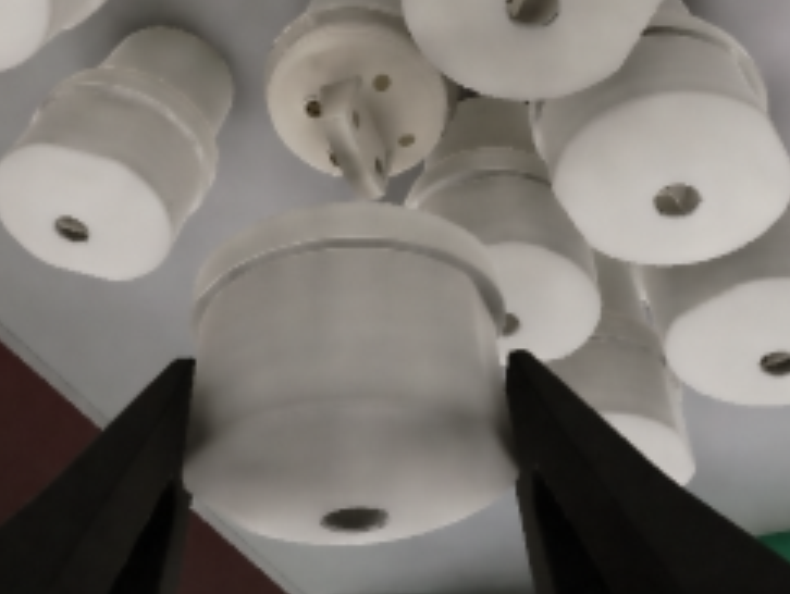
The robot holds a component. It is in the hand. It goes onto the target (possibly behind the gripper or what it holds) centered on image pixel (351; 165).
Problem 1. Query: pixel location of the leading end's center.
(347, 298)
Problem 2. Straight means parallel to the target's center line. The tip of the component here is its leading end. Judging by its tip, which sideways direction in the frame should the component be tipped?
Right
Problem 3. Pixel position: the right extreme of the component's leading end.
(493, 302)
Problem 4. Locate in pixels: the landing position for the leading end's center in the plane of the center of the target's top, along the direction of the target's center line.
(371, 166)
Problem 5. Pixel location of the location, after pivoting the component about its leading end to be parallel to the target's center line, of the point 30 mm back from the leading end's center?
(313, 495)
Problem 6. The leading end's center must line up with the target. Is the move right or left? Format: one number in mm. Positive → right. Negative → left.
-4.1
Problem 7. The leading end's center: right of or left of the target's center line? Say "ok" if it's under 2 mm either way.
right
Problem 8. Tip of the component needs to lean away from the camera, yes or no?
Yes
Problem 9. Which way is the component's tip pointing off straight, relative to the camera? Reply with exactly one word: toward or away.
toward
